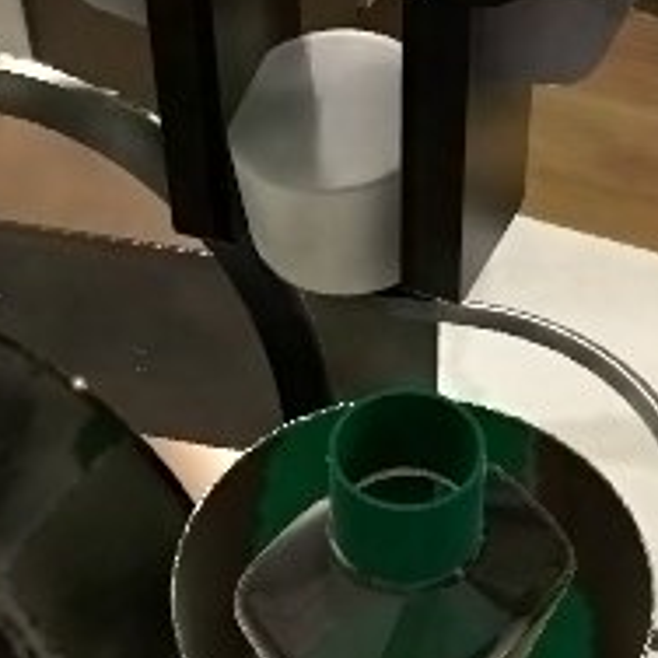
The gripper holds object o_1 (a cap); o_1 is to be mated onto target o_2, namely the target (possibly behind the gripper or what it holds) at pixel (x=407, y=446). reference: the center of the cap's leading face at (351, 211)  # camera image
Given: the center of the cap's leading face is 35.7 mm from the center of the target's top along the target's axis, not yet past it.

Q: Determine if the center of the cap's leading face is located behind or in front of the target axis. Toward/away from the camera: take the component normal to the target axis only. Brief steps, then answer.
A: Bottom at (351, 211), target at (407, 446)
Gap along the axis ≈ 35.7 mm
Pushed straight on, it lands at (358, 415)
Its miss has a component of 31.9 px away from the viewer
Scale that way ≈ 5.96 px/mm
Offset = 31.9 / 5.96 = 5.4 mm
Final answer: Behind
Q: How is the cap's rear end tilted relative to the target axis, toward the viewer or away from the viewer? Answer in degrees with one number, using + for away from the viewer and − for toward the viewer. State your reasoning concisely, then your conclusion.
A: If it were straight, the cap would be seen about 48° from end-on
It's seen about 38° from end-on
Its rear end leans 48 - 38 = 10° toward the viewer, so its bottom points away from the viewer
Final answer: -10
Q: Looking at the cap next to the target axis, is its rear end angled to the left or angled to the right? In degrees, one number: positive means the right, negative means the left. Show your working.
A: Bottom at (351, 211)
10 mm back along its center line: (341, 156)
If it were straight, that would be at (349, 144)
The difference has a component of 7.5 px to the left
At about 9.15 px/mm, that's 7.5 / 9.15 = 0.8 mm
Its rear end leans asin(0.8 / 10) = 5° that way, so its bottom points to the right
Final answer: -5
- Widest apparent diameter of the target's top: 158 px
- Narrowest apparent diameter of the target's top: 122 px
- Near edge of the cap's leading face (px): (353, 296)
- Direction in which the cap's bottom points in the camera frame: [0.11, 0.54, 0.83]
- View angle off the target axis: 40 degrees
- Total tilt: 11 degrees
